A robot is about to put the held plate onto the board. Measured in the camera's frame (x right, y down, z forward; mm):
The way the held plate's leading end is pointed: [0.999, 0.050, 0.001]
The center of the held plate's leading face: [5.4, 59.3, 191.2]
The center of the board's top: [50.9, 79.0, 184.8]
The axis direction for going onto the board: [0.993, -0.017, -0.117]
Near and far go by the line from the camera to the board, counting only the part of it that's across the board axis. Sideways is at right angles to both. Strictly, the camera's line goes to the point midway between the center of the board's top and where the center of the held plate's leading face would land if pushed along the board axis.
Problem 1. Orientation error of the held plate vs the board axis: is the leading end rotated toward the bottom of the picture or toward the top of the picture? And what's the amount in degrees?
1 deg down

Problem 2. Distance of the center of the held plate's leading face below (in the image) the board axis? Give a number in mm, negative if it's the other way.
-20

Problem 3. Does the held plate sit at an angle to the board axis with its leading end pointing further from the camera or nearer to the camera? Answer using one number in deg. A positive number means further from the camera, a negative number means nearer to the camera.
8
